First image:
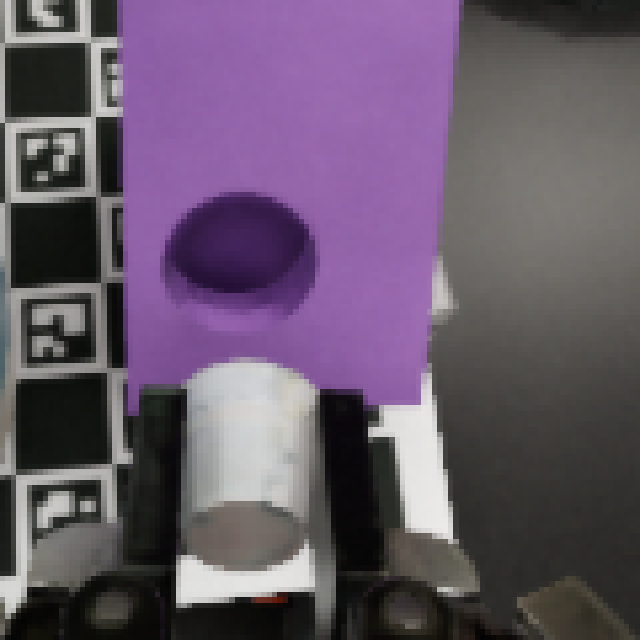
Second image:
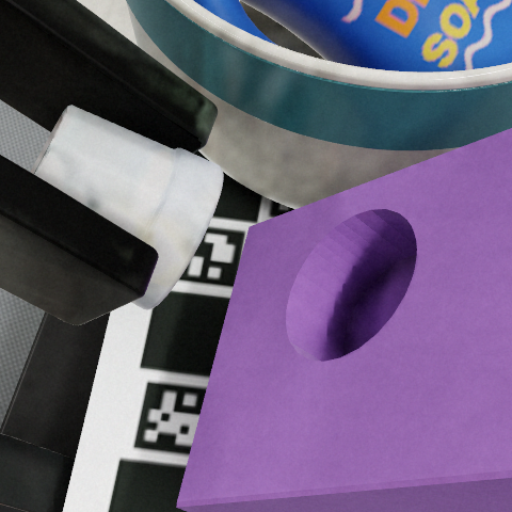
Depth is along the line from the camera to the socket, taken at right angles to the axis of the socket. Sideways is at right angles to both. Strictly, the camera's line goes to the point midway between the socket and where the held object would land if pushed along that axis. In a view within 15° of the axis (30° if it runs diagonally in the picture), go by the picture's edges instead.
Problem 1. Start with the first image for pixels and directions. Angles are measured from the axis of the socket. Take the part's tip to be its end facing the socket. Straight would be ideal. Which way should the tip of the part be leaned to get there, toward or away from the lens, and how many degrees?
Away from the lens, 15°
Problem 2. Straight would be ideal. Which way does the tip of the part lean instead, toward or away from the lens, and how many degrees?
Toward the lens, 15°
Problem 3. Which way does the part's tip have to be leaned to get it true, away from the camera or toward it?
Away
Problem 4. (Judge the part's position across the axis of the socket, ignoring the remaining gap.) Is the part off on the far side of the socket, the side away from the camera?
Yes
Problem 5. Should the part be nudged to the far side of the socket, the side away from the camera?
No
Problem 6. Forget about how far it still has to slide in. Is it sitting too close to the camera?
No
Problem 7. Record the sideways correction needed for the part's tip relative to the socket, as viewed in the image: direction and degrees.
Left, 6°
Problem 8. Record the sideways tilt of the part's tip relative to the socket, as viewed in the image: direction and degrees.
Right, 6°
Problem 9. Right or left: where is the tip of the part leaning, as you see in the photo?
right
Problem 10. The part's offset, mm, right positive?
-2 mm
